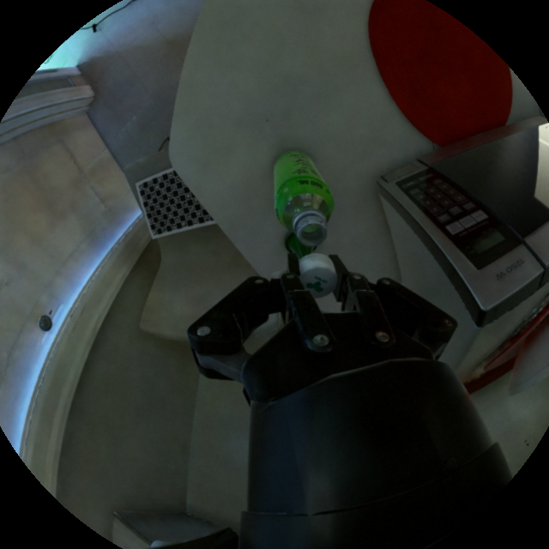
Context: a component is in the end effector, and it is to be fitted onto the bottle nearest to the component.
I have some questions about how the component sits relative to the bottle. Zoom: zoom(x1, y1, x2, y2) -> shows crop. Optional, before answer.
zoom(230, 190, 350, 310)
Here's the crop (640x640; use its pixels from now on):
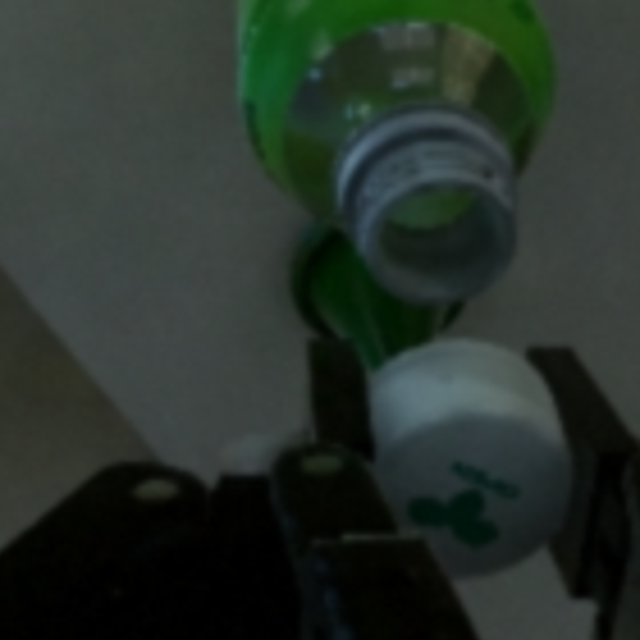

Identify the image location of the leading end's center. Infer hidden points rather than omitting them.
[450, 424]

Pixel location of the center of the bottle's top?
[441, 245]

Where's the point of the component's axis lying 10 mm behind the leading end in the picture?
[459, 468]

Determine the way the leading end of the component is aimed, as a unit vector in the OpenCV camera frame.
[0.01, -0.61, 0.79]

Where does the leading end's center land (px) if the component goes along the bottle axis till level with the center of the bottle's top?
[419, 277]

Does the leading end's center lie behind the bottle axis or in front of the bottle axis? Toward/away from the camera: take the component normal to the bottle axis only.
Behind

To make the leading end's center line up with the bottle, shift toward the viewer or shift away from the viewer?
Toward

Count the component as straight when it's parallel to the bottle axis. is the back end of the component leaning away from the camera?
no

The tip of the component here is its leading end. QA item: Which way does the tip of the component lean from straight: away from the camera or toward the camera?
The tip leans 6.4° away from the camera.

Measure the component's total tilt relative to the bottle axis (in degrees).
6.4
